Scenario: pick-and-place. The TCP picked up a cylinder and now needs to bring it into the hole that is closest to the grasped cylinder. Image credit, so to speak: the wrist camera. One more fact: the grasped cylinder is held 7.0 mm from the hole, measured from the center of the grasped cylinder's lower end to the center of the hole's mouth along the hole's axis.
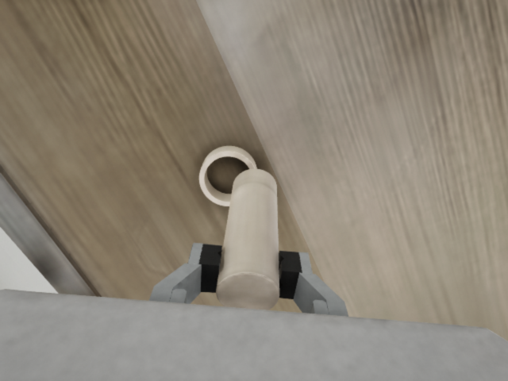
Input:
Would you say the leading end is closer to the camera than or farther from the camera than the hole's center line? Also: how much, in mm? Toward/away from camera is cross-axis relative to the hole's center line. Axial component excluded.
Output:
Farther, 0.9 mm
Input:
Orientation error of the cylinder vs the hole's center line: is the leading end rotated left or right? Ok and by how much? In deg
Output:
Right, 1°
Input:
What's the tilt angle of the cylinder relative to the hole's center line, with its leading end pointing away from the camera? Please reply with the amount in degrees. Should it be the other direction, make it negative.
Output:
-12
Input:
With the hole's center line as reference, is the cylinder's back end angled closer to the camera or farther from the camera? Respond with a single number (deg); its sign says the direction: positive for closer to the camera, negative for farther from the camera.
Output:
-12
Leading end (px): (254, 187)
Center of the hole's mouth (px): (228, 179)
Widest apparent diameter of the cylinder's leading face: 44 px
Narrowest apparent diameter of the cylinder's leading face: 36 px
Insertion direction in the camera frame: [0.00, -0.38, 0.93]
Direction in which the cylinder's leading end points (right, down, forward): [0.03, -0.56, 0.83]
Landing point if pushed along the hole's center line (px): (254, 183)
